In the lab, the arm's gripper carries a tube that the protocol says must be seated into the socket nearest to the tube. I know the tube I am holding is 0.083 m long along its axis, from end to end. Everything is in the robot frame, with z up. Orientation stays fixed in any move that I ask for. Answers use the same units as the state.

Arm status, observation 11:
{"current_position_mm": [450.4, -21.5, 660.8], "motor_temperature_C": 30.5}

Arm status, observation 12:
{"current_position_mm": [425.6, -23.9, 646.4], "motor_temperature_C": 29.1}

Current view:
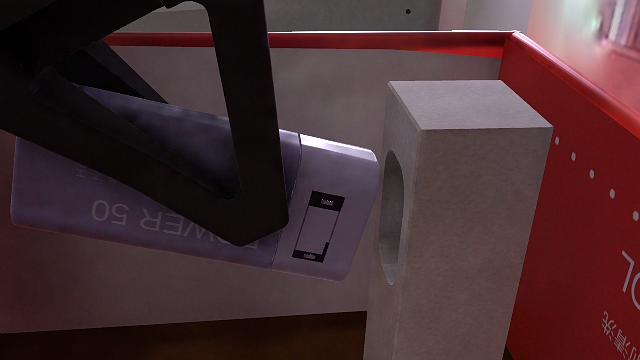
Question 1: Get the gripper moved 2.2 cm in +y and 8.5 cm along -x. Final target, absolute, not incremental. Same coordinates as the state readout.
[340.6, -1.9, 646.4]
